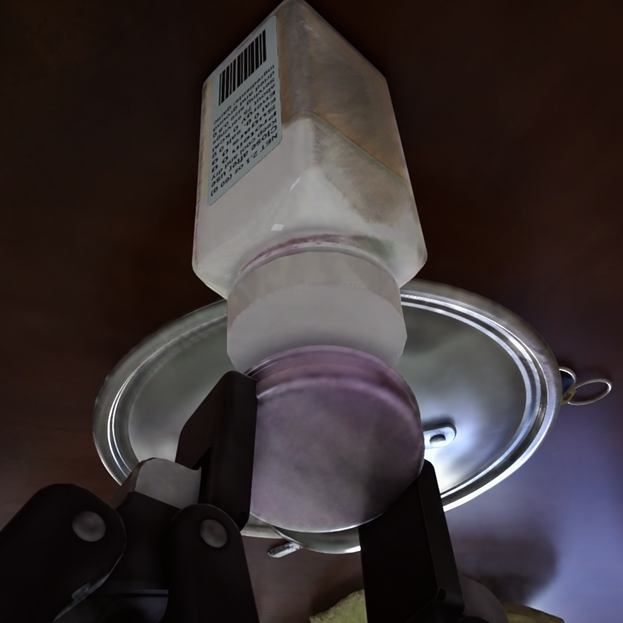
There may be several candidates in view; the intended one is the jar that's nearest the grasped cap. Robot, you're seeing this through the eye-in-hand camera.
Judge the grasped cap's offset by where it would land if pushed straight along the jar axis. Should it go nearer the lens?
Yes
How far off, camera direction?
14.0 mm too far from the camera.
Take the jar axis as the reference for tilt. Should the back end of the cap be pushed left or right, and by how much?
Left, 2°
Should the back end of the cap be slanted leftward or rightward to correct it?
It should be slanted leftward.
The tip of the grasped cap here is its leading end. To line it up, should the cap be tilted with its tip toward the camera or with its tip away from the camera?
Tilt it 17° with its tip toward the camera.
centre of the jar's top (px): (316, 345)
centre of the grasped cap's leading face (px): (318, 428)
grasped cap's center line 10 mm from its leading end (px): (322, 459)
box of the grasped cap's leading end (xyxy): [215, 343, 418, 502]
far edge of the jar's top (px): (320, 396)
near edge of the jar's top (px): (312, 282)
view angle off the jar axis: 51 deg
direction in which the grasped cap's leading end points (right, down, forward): [-0.08, -0.51, 0.85]
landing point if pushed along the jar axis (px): (314, 383)
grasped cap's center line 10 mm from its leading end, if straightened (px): (321, 469)
